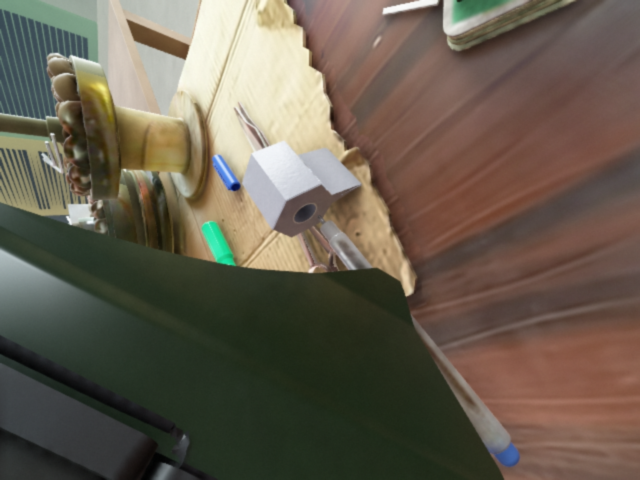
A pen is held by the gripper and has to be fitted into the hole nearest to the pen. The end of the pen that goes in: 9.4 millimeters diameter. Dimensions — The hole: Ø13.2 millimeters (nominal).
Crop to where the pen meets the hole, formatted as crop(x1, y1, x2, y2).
crop(280, 170, 380, 270)
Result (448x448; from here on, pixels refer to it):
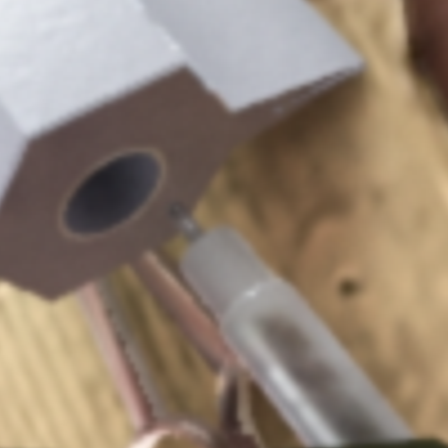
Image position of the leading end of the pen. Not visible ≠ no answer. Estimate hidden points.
(170, 204)
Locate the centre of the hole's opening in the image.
(113, 195)
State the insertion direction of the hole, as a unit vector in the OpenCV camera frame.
[-0.55, -0.73, 0.40]
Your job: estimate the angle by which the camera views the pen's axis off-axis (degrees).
61 degrees
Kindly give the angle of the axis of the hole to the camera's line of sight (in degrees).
59 degrees
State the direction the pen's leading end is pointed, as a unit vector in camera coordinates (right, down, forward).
[-0.55, -0.73, 0.41]
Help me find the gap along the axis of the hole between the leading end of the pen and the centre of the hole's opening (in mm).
5 mm
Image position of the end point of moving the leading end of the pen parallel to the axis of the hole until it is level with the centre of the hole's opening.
(149, 177)
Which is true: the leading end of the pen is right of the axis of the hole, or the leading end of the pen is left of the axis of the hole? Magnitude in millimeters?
right, 5 mm
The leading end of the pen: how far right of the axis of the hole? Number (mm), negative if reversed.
5
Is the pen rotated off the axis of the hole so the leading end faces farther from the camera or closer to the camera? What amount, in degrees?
0 degrees
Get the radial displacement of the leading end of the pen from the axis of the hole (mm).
5 mm
